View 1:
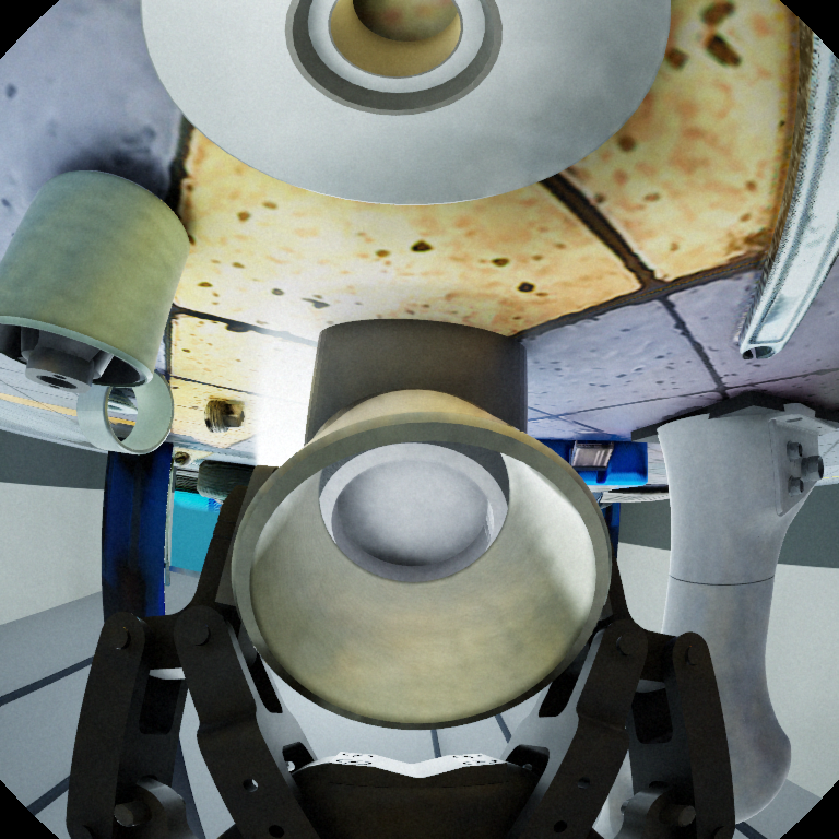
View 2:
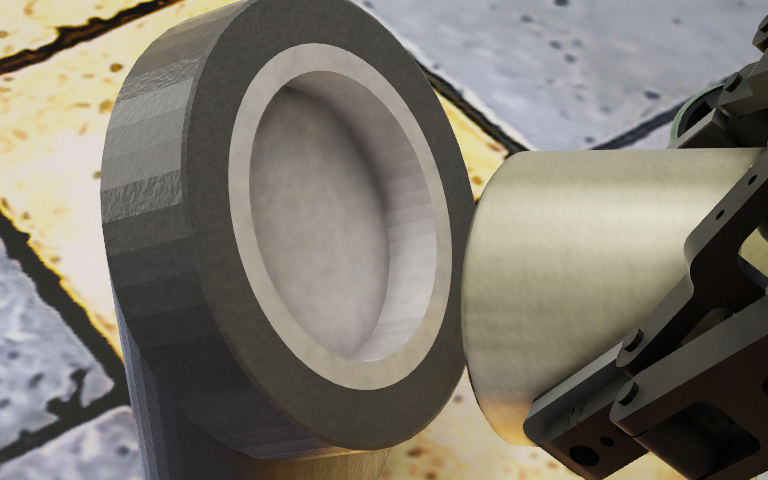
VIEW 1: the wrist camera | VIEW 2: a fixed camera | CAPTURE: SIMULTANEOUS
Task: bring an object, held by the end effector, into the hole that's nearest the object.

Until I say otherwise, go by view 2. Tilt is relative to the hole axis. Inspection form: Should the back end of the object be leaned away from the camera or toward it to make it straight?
The back end should be leaned 7° toward the camera.
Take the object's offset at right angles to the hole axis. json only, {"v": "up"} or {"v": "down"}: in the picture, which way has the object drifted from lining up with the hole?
{"v": "down"}
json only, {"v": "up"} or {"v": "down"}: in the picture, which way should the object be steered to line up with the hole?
{"v": "up"}
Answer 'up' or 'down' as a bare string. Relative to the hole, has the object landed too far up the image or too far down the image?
down
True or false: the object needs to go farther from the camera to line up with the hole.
False
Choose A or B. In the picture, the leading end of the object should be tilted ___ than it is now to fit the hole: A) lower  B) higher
A
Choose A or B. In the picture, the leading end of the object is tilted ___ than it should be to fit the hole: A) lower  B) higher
B
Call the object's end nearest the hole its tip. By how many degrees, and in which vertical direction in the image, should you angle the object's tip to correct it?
12° down
